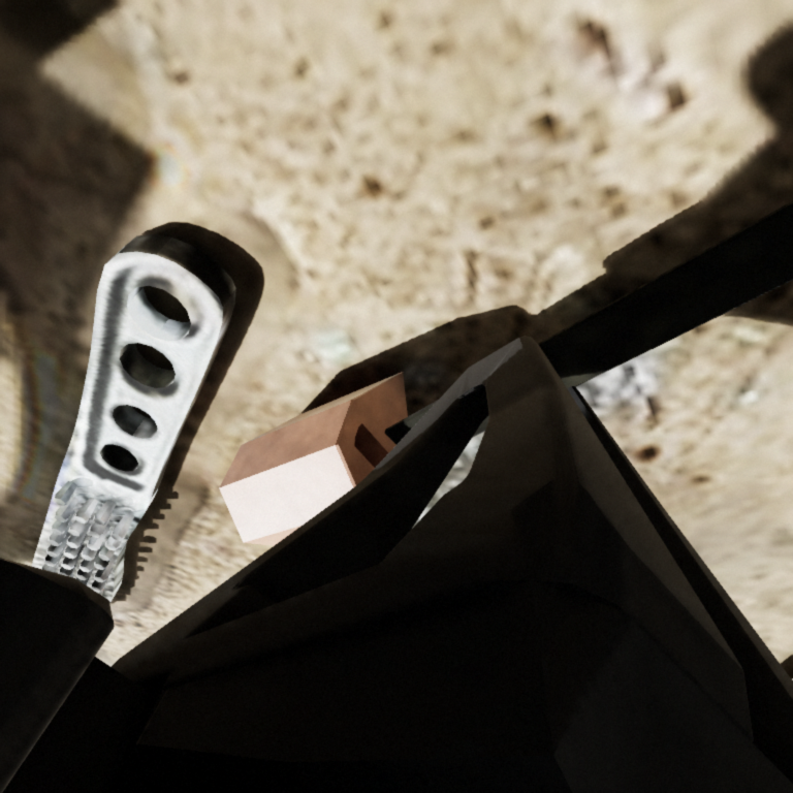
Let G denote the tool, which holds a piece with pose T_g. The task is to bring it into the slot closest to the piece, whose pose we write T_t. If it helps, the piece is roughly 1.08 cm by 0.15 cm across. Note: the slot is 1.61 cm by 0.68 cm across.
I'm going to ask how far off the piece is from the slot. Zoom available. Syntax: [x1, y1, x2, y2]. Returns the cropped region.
[280, 420, 410, 550]
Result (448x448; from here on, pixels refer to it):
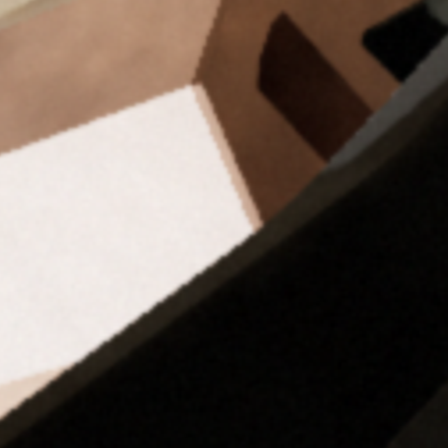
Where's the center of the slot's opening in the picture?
[340, 126]
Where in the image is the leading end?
[416, 94]
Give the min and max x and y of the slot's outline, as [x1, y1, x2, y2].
[251, 4, 421, 245]
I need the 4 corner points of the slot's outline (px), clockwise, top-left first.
[277, 4], [421, 166], [402, 245], [251, 82]
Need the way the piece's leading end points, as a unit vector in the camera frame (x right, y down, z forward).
[-0.70, 0.42, 0.58]
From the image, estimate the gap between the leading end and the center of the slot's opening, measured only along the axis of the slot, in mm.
5 mm
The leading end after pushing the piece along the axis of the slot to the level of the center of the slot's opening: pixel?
[355, 115]
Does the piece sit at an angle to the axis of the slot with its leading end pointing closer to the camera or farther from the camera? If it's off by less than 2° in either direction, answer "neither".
farther
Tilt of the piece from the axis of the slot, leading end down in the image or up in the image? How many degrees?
down, 6.9°
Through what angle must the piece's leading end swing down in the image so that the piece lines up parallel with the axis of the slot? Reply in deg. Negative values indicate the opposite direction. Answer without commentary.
-6.9
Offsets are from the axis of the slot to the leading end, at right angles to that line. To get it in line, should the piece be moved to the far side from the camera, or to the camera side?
To the camera side, 2 mm.
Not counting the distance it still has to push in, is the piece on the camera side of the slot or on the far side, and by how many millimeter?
On the far side, 2 mm.
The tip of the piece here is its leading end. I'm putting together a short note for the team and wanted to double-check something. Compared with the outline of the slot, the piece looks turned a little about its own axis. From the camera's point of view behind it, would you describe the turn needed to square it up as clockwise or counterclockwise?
Counterclockwise
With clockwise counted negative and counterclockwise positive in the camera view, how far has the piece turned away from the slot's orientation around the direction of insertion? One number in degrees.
-6.0°
